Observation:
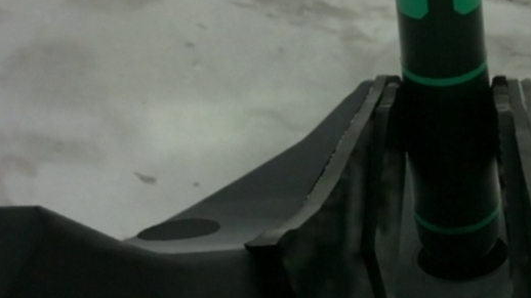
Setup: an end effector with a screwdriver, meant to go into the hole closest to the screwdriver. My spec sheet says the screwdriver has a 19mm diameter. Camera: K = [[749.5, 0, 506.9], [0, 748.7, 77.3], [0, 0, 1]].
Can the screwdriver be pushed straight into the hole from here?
Not yet. Swing the screwdriver's rear end 17° away from the camera, pivoting on its leading end. Shift the screwdriver 3.1 mm toward the camera. Then guide it straight in.
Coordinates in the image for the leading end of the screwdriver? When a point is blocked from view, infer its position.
(459, 238)
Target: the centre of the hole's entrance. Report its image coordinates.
(462, 254)
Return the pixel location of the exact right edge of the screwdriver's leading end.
(497, 234)
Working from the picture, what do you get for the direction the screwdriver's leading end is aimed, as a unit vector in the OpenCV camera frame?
[0.03, 0.82, 0.57]
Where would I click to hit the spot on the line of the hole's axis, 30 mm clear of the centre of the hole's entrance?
(451, 128)
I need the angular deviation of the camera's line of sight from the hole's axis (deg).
59°
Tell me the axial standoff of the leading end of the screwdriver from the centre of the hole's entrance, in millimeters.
2.2 mm
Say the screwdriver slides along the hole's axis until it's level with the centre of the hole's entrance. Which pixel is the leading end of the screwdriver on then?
(460, 247)
